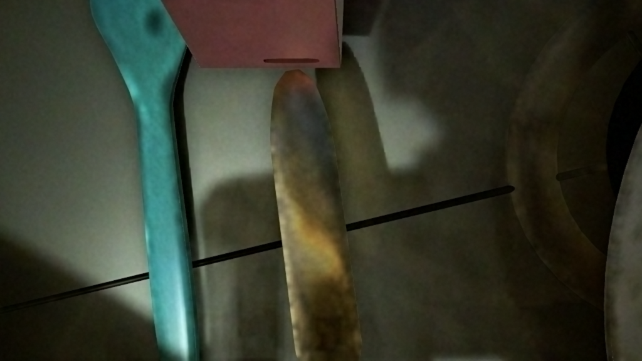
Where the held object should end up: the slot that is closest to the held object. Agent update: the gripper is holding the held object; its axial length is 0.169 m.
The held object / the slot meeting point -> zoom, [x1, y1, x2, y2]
[170, 0, 440, 270]
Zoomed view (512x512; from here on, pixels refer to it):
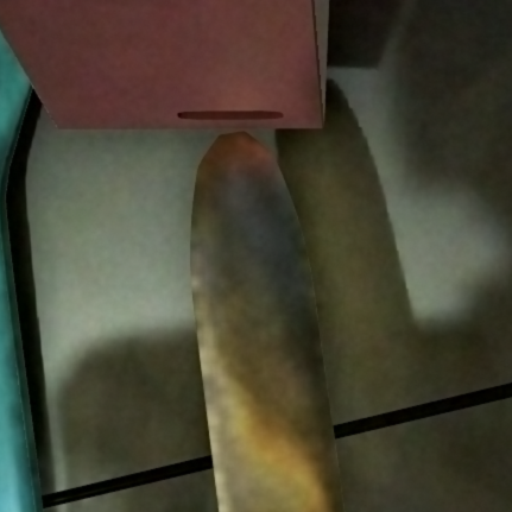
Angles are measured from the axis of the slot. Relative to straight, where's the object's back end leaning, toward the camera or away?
It's leaning away from the camera.
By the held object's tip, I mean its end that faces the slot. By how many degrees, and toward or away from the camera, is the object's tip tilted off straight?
11 degrees, toward the camera.
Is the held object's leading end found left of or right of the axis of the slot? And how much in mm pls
right, 0.6 mm
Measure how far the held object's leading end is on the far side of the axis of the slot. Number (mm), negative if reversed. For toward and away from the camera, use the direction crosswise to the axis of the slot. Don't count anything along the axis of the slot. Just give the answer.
3.1
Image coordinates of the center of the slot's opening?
(230, 115)
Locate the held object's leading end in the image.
(232, 133)
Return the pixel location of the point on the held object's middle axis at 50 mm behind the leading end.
(271, 466)
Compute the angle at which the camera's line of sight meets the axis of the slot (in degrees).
58°
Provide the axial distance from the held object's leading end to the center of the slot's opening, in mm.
1.1 mm
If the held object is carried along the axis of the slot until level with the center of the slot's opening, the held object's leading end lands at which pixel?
(233, 126)
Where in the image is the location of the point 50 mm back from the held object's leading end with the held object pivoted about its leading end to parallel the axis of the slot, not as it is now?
(207, 461)
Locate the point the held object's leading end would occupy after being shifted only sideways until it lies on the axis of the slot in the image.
(229, 121)
